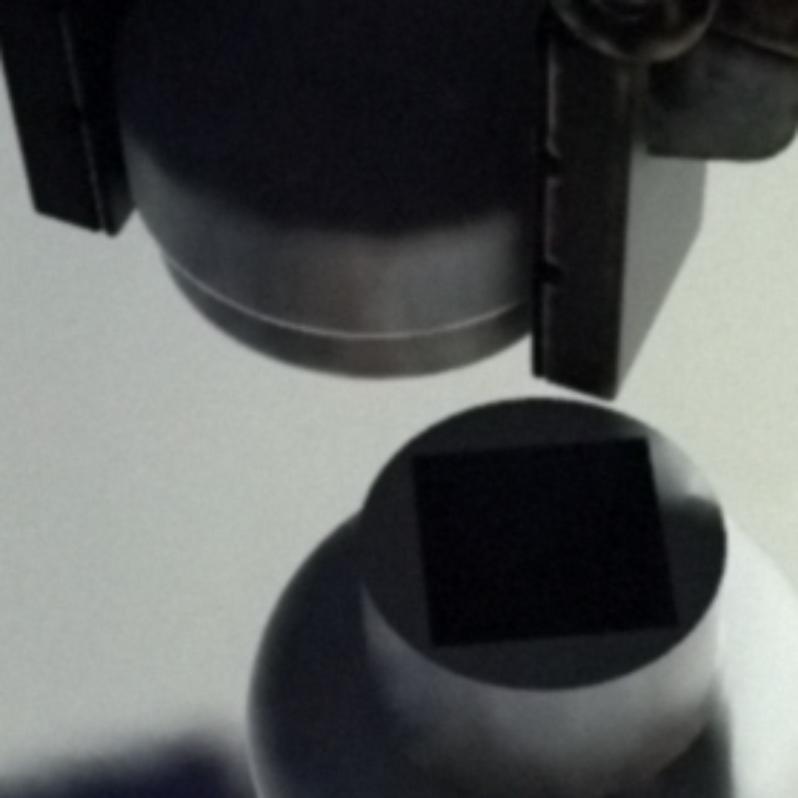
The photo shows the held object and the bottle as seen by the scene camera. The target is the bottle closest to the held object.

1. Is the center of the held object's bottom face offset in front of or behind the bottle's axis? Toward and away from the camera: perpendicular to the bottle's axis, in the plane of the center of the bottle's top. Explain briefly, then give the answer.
Leading end at (376, 213), bottle at (542, 539)
Gap along the axis ≈ 19.1 mm
Pushed straight on, it lands at (388, 371)
Its miss has a component of 171.7 px away from the viewer
Scale that way ≈ 8.84 px/mm
Offset = 171.7 / 8.84 = 19.4 mm
So: behind

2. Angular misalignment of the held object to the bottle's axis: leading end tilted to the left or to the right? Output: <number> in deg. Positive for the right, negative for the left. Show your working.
Leading end at (376, 213)
10 mm back along its center line: (371, 120)
If it were straight, that would be at (368, 121)
The difference has a component of 2.7 px to the right
At about 12.65 px/mm, that's 2.7 / 12.65 = 0.2 mm
Its rear end leans asin(0.2 / 10) = 1° that way, so its leading end points to the left
So: -1

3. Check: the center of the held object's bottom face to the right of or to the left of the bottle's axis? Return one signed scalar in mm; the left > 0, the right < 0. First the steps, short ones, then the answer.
Leading end at (376, 213), bottle at (542, 539)
Gap along the axis ≈ 19.1 mm
Pushed straight on, it lands at (388, 371)
Its miss has a component of 146.2 px to the left
Scale that way ≈ 11.41 px/mm
Offset = 146.2 / 11.41 = 12.8 mm
So: 12.8

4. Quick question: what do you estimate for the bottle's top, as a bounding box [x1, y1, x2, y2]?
[357, 398, 727, 690]

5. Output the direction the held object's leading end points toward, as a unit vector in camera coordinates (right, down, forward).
[-0.07, 0.50, 0.86]

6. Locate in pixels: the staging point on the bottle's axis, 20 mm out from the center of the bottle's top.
(542, 381)

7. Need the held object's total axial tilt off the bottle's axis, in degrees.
1°
